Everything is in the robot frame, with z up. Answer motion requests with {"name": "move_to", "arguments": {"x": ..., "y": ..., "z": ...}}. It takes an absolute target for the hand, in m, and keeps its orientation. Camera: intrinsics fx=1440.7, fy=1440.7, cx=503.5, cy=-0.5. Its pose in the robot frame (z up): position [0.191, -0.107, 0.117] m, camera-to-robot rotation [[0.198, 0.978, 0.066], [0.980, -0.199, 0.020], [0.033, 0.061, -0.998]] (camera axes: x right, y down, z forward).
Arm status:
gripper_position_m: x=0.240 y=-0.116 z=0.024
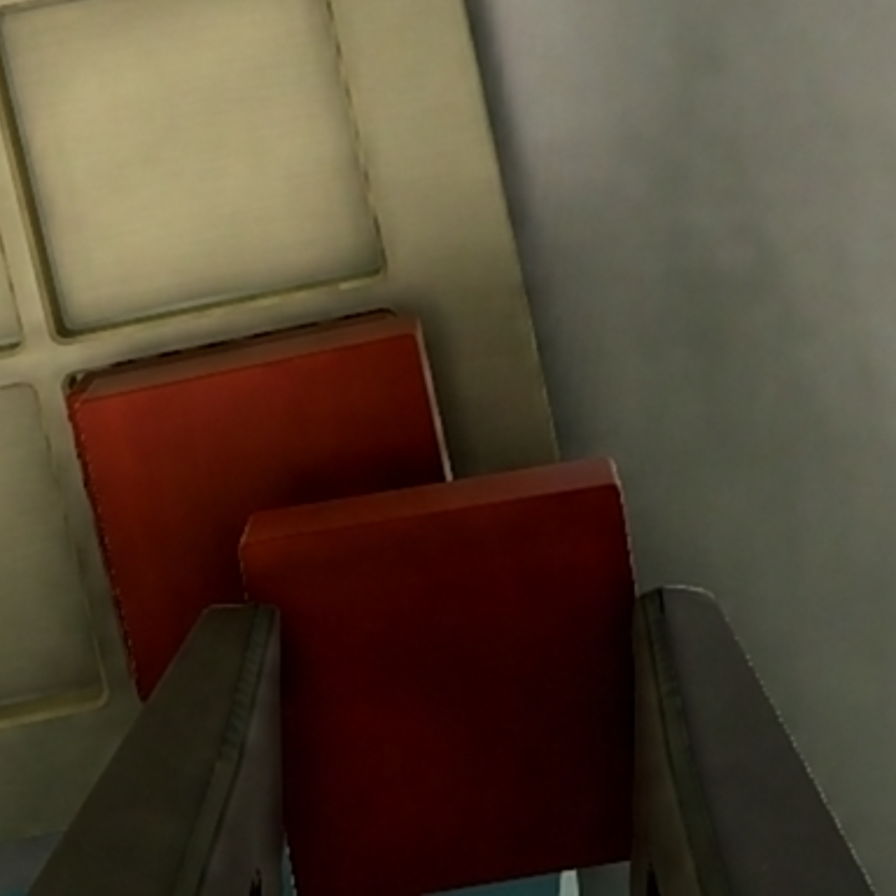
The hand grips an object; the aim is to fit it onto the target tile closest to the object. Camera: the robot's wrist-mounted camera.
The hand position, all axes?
x=0.240 y=-0.116 z=0.024
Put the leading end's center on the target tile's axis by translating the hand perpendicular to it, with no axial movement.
{"name": "move_to", "arguments": {"x": 0.231, "y": -0.127, "z": 0.024}}
